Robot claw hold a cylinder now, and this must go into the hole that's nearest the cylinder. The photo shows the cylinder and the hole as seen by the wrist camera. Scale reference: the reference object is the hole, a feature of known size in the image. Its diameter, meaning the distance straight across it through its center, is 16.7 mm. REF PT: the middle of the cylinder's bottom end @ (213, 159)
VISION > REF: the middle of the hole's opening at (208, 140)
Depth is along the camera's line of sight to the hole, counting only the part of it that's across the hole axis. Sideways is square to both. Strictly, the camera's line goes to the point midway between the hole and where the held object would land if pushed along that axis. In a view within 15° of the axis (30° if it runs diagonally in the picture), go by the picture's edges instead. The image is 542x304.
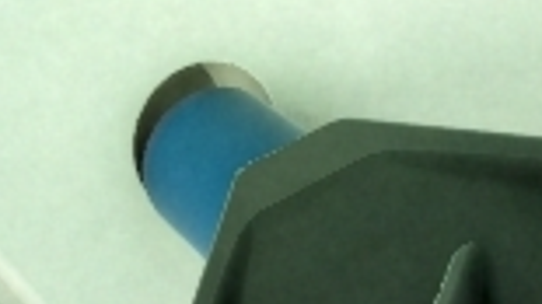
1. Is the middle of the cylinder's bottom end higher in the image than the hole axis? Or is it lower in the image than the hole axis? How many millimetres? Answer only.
1.6 mm lower

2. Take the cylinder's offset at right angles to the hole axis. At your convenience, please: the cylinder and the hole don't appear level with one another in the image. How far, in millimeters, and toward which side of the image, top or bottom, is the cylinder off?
Toward the bottom, 1.6 mm

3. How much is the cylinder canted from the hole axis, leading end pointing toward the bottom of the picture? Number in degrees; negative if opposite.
-8.0

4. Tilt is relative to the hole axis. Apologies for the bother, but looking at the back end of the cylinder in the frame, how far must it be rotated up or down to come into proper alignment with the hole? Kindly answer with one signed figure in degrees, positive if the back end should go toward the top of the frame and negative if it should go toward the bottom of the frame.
+8.0°
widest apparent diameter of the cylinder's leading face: 154 px
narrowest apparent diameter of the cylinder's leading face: 134 px
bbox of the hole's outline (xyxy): [135, 62, 277, 219]
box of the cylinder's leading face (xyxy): [141, 85, 283, 232]
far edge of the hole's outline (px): (272, 165)
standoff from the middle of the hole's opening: 3.2 mm
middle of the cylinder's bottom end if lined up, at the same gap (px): (221, 145)
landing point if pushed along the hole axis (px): (200, 154)
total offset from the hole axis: 1.7 mm
